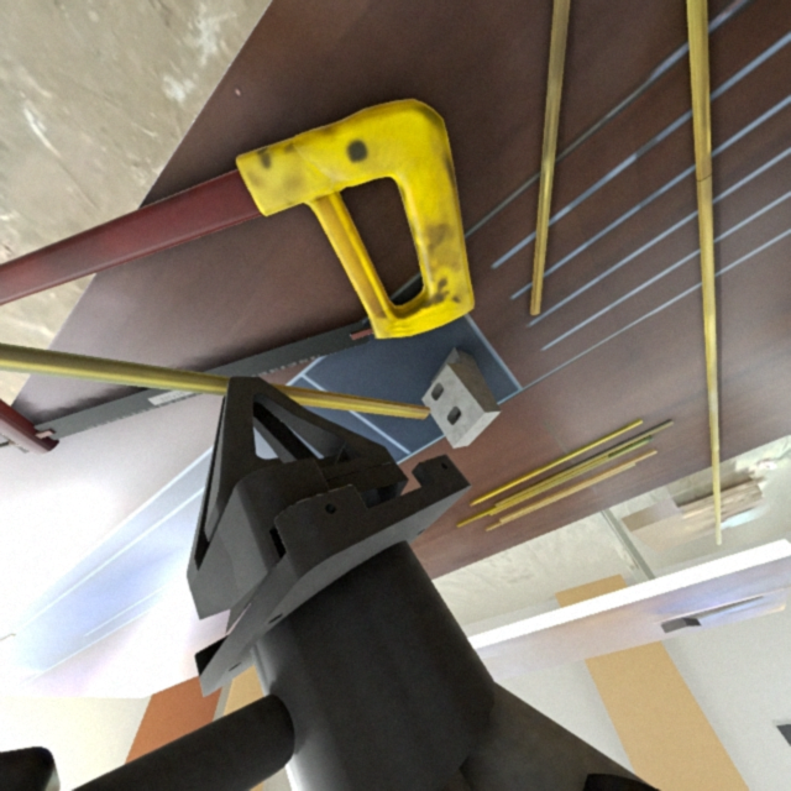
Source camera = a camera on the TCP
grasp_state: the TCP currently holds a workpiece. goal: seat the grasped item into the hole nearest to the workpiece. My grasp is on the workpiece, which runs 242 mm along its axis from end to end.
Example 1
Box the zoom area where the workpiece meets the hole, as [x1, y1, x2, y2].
[360, 350, 490, 480]
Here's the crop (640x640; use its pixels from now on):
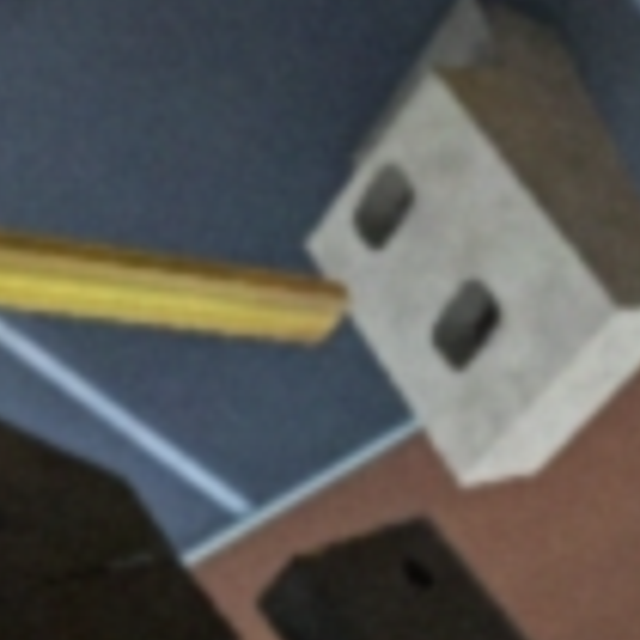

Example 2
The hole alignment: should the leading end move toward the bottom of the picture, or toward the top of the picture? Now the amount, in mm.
Down, 3.6 mm

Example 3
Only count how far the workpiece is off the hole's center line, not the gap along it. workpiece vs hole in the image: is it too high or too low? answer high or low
high

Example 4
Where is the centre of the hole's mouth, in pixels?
x=465, y=324

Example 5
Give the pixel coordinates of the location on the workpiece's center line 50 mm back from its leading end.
x=44, y=275

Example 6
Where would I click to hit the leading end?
x=328, y=312

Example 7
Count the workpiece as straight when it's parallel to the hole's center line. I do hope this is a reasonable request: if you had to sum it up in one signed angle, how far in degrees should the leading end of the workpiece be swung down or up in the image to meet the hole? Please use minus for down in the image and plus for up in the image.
+9°

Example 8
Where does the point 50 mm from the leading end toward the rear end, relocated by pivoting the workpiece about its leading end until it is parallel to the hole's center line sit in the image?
x=42, y=334

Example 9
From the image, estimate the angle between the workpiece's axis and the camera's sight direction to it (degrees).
47°

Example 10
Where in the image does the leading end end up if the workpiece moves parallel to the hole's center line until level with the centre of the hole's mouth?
x=479, y=301

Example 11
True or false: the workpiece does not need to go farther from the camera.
False
